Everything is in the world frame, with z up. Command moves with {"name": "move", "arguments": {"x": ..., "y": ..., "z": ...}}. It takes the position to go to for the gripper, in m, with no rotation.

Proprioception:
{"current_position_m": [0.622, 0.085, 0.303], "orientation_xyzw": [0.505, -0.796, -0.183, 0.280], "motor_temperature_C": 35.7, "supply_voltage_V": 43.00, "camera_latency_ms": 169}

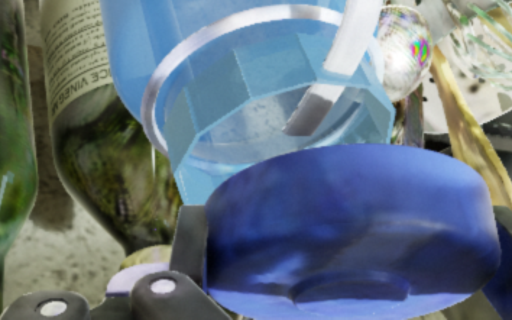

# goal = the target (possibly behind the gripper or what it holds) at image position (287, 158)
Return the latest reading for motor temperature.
35.7 C
